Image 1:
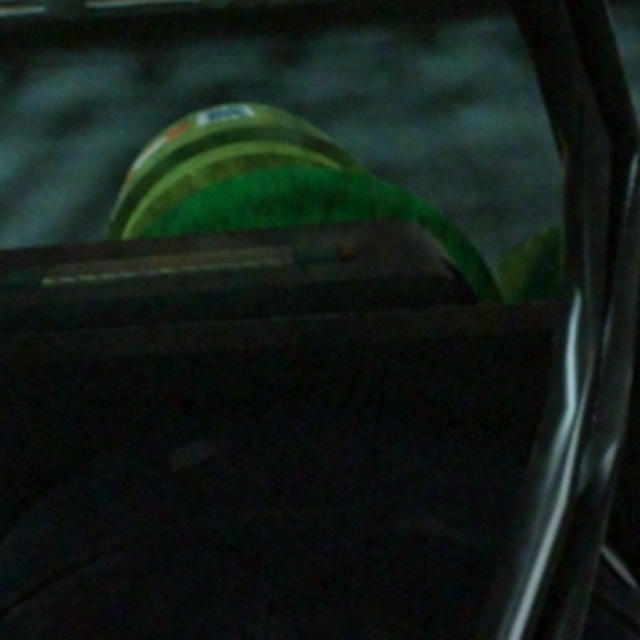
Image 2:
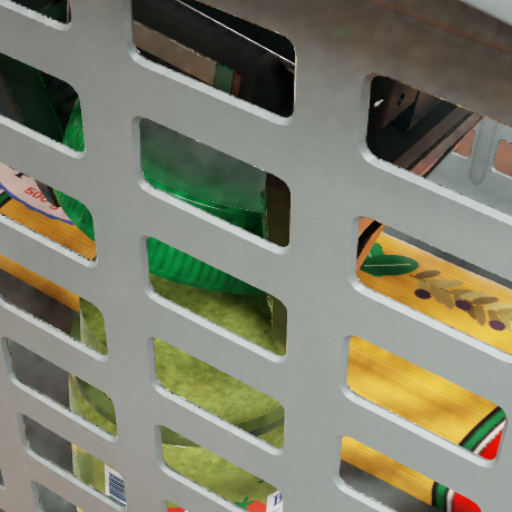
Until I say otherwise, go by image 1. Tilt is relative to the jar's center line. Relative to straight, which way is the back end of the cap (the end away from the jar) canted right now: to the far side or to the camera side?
Far side
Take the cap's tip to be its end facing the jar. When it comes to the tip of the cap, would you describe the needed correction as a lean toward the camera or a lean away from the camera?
Away
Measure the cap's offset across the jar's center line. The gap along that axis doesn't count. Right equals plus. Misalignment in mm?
3.7 mm
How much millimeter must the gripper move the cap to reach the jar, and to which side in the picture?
3.7 mm to the left
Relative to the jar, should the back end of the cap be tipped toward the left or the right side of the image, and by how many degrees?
Toward the right side, 11 degrees
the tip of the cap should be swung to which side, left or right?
left
